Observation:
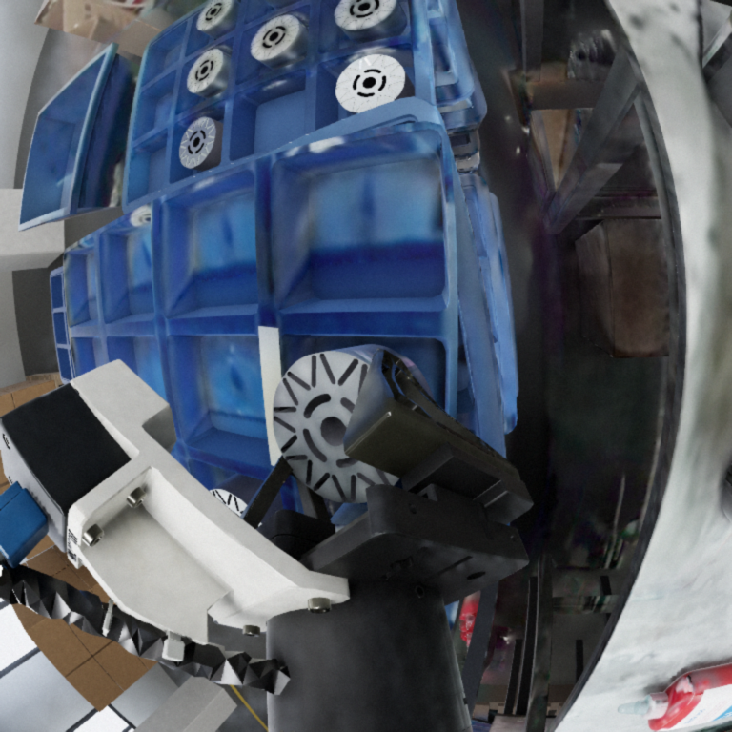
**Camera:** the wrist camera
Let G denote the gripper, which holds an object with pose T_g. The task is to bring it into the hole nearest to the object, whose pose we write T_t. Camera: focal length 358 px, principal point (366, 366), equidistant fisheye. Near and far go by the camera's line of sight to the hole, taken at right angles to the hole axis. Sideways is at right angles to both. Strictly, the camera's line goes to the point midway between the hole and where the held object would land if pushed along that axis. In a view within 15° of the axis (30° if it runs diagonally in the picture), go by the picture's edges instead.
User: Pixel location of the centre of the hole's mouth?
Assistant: (358, 417)
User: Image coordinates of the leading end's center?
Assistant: (371, 411)
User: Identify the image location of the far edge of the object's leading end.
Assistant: (330, 445)
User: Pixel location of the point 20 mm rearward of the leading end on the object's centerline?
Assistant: (354, 420)
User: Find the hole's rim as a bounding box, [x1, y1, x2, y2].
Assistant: [277, 333, 450, 501]
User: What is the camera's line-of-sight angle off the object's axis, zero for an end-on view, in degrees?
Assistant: 30°
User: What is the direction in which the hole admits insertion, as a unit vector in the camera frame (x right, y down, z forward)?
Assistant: [0.38, -0.21, 0.90]
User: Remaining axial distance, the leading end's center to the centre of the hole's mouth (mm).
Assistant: 7.9 mm
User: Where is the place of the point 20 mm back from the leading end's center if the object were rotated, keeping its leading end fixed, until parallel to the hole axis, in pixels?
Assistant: (356, 423)
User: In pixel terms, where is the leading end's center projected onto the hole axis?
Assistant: (353, 421)
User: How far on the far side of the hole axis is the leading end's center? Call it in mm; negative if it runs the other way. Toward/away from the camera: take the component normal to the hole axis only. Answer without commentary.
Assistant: -13.8
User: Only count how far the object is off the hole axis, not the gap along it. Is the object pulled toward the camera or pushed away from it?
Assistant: pulled
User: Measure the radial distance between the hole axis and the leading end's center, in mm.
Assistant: 13.9 mm
